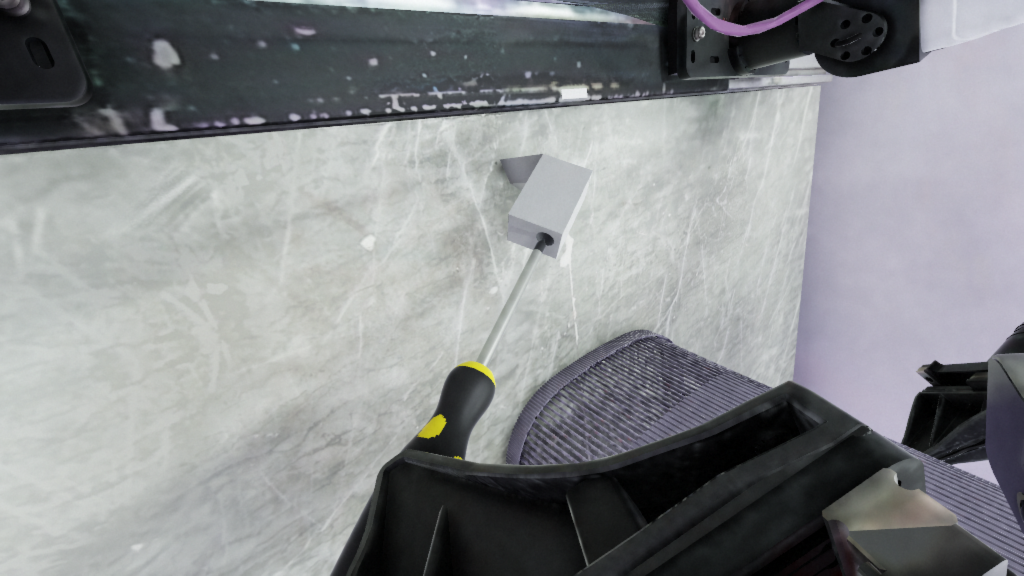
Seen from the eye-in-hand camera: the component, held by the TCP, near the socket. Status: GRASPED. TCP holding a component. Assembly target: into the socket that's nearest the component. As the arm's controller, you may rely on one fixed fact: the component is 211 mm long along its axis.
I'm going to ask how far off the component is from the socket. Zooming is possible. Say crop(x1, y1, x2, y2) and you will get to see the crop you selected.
crop(490, 190, 590, 290)
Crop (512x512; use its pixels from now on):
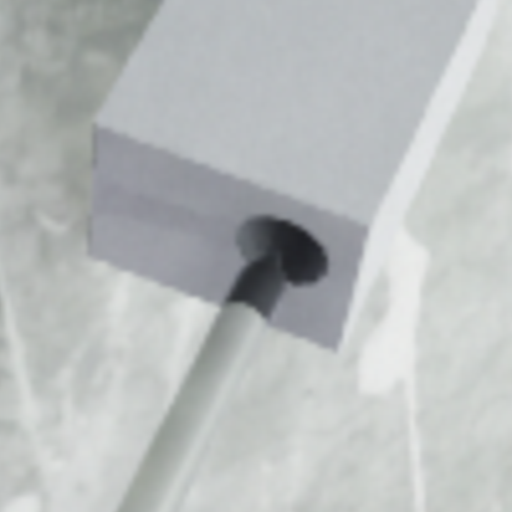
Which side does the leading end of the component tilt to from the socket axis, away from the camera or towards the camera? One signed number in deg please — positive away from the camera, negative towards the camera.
15
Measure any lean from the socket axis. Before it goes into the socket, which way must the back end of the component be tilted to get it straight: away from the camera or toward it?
The back end must be tilted 15° away from the camera.
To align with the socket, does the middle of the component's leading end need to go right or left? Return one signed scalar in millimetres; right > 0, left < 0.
0.5
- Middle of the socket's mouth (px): [281, 251]
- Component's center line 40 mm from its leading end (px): [169, 470]
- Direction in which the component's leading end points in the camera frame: [0.33, -0.65, 0.68]
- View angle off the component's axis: 39 deg
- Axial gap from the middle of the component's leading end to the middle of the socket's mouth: 0.8 mm
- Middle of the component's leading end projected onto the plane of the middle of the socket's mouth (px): [278, 249]
